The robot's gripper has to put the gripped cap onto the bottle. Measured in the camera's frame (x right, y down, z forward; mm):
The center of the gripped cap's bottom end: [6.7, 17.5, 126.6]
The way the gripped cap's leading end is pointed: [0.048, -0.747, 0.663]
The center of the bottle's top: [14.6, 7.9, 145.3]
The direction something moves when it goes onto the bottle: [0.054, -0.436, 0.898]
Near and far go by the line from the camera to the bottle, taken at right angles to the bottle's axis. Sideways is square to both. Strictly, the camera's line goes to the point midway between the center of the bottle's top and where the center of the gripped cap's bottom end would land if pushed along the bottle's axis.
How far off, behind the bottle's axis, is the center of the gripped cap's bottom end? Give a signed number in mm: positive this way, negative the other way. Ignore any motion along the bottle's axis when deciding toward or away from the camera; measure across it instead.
0.0
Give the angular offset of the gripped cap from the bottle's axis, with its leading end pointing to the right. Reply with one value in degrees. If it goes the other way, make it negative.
1
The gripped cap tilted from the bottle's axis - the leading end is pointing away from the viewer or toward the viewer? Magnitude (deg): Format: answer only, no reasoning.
Toward, 22 degrees
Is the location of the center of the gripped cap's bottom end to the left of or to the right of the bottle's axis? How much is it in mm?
Left, 6.7 mm
